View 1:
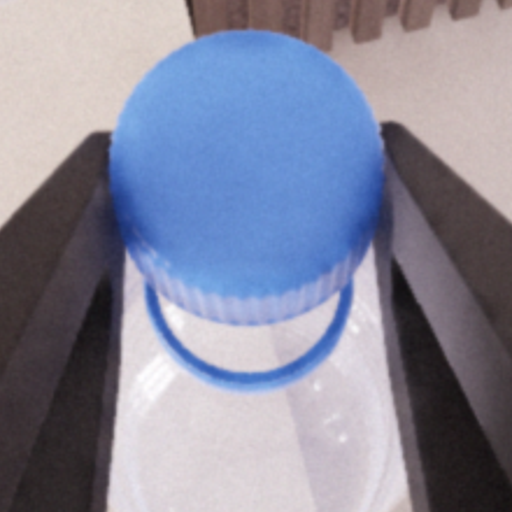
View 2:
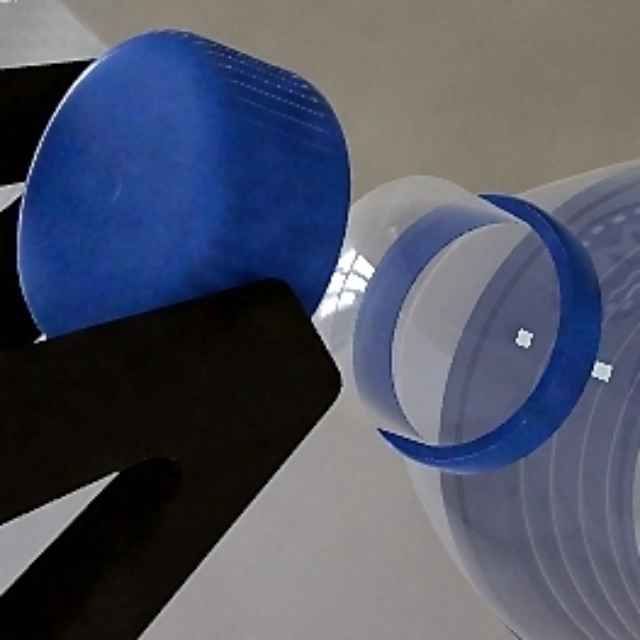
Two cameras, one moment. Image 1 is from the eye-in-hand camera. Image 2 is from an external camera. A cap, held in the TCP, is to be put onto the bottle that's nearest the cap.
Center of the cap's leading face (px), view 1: (247, 189)
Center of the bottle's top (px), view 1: (247, 250)
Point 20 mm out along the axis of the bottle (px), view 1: (246, 196)
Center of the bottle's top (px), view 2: (393, 297)
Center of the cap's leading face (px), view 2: (231, 229)
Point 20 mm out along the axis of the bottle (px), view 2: (252, 236)
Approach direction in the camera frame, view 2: [0.63, 0.29, 0.72]
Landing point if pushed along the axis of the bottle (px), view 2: (392, 299)
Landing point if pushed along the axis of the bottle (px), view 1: (249, 251)
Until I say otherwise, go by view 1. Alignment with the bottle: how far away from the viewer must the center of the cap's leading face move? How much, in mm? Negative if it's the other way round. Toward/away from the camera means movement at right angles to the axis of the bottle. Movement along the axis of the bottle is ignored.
+0.1
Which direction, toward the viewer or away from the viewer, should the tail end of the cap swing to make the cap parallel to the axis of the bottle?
Away
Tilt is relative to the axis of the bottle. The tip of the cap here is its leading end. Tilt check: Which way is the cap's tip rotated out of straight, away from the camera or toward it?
The tip is rotated 4° away from the camera.
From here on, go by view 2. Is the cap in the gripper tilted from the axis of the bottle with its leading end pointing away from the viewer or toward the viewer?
Toward
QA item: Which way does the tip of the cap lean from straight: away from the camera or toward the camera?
The tip leans 2° toward the camera.
